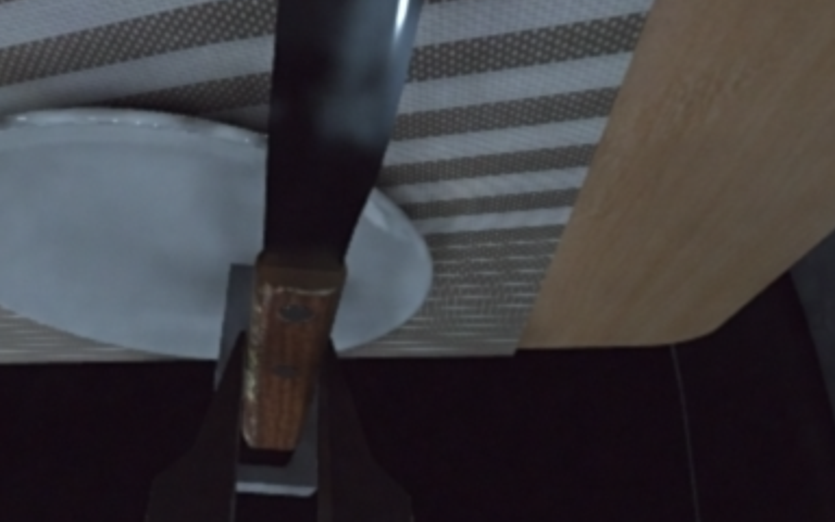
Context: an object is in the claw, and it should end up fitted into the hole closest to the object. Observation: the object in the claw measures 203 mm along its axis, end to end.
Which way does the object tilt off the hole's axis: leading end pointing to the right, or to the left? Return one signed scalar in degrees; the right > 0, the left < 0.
-1.3
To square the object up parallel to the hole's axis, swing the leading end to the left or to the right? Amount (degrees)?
1.3° right
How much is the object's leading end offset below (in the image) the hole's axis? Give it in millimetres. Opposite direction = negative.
+0.7
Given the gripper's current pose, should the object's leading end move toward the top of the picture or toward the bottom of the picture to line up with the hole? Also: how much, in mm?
0.7 mm up
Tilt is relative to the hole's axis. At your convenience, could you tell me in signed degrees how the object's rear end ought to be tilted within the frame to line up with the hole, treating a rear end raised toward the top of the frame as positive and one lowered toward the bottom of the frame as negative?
-5.7°
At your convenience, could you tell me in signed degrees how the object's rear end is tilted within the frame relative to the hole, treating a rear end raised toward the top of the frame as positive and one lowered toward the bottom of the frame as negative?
+5.7°
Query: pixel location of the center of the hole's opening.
(262, 439)
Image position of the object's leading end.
(273, 429)
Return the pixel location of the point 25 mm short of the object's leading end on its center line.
(277, 404)
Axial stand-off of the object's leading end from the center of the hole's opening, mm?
Hard to tell when looking along the axis: about 15 to 35 mm. A side view would help.
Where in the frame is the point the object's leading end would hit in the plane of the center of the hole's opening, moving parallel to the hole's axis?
(271, 441)
